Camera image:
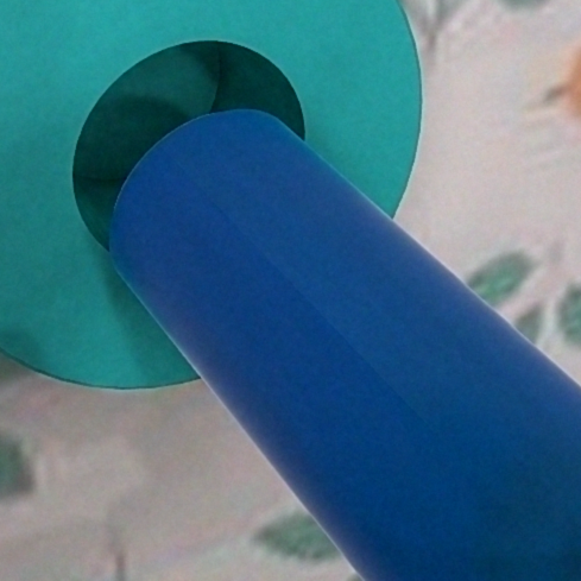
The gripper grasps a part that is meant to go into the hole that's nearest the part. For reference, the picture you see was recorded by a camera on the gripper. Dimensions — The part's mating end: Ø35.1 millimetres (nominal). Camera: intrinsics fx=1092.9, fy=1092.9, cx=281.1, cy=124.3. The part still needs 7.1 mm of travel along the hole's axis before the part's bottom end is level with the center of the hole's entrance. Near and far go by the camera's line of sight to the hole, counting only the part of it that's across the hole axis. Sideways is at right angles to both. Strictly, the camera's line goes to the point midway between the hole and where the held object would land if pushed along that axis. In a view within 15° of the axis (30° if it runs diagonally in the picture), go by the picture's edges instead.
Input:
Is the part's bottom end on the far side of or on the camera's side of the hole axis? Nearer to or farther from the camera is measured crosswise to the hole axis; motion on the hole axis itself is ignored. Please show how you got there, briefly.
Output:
Leading end at (198, 194), hole at (193, 159)
Gap along the axis ≈ 7.1 mm
Pushed straight in, it lands at (182, 176)
Its miss has a component of 5.0 px away from the camera
Scale that way ≈ 5.14 px/mm
Offset = 5.0 / 5.14 = 1.0 mm
Answer: far side
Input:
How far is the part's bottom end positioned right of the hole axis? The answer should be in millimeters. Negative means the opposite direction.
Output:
-3.2
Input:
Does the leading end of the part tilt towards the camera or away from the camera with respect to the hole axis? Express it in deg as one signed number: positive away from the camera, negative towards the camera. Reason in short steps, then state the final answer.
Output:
Leading end at (198, 194)
50 mm back along its center line: (402, 409)
If it were straight, that would be at (350, 367)
The difference has a component of 78.9 px away from the camera
At about 5.53 px/mm, that's 78.9 / 5.53 = 14.3 mm
Its rear end leans asin(14.3 / 50) = 17° that way, so its leading end points towards the camera
Answer: -17
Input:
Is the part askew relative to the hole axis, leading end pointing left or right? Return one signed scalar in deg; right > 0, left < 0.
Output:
-1
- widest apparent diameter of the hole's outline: 250 px
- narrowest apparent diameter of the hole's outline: 209 px
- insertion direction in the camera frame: [-0.43, -0.37, 0.83]
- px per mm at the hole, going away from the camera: 5.1
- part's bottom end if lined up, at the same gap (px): (210, 177)
